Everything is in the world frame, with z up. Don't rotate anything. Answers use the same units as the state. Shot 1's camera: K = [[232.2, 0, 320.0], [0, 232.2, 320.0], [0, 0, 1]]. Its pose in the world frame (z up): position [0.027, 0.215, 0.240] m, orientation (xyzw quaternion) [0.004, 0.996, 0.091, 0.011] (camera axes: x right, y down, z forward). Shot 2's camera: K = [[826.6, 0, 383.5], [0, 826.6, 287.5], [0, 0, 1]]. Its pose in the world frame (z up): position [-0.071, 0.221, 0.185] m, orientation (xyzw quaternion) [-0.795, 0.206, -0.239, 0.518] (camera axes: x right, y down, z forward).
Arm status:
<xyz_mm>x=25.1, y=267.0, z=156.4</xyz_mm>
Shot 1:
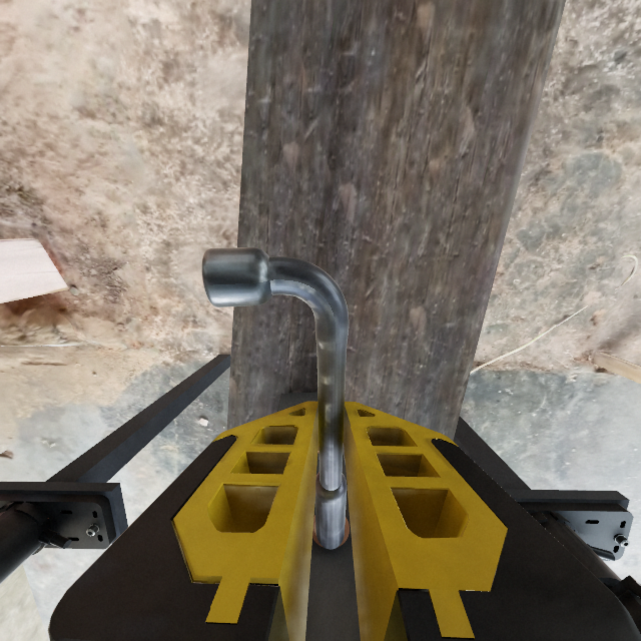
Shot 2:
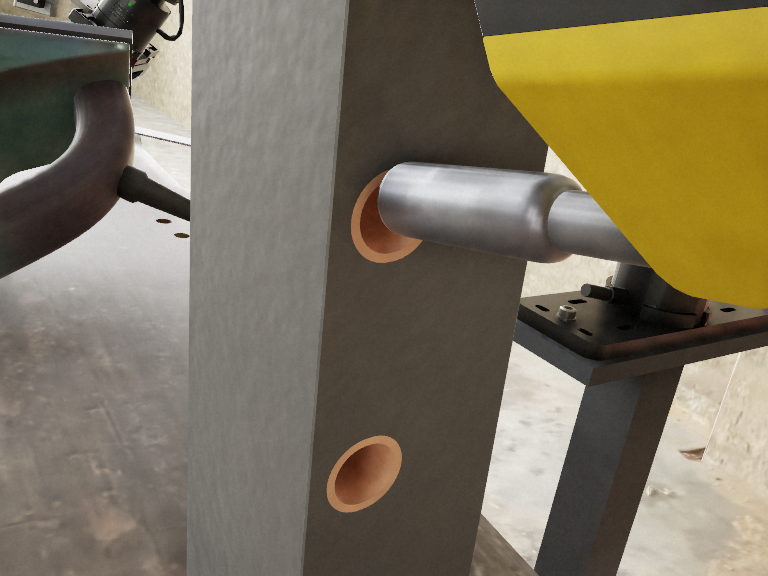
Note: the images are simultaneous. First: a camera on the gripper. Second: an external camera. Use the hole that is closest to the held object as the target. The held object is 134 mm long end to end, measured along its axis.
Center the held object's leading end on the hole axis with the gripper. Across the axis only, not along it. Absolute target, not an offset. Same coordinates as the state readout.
x=25.2, y=267.0, z=152.3

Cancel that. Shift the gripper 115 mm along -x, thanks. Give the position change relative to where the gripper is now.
x=-115.0, y=0.0, z=0.0
